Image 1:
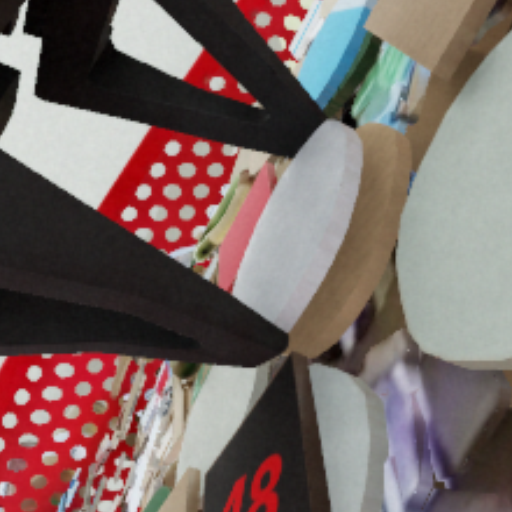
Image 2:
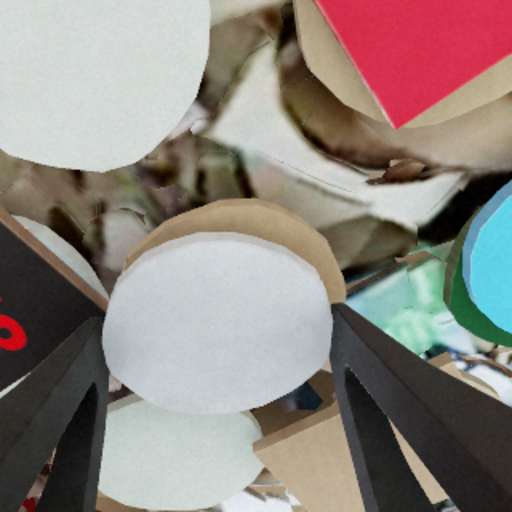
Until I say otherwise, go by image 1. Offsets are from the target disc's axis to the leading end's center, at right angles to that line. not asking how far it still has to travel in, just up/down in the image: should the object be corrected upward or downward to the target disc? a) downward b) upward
b
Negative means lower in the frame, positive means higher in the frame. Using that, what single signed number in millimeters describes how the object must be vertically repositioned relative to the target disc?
+2.3 mm
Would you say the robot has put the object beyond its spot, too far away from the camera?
No
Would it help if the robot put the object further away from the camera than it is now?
Yes
